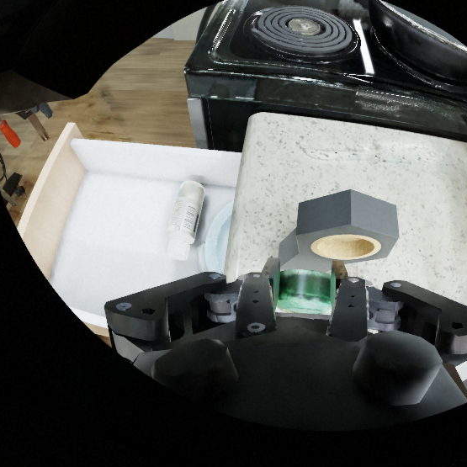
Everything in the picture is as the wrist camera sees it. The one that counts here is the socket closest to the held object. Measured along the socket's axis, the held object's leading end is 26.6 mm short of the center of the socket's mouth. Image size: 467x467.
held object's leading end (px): (305,277)
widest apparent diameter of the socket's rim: 57 px
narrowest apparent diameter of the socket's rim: 20 px
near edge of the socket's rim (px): (347,237)
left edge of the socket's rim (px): (316,247)
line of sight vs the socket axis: 69 deg
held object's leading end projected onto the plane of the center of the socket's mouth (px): (308,240)
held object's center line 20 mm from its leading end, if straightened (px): (303,307)
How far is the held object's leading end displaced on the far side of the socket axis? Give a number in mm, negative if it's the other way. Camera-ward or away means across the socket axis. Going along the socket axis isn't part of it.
-14
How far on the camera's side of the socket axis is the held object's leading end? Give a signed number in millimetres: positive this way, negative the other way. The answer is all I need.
14
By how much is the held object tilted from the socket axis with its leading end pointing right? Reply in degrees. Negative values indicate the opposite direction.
1
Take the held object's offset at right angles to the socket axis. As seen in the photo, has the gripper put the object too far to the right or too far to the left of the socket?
It has put it too far to the left.
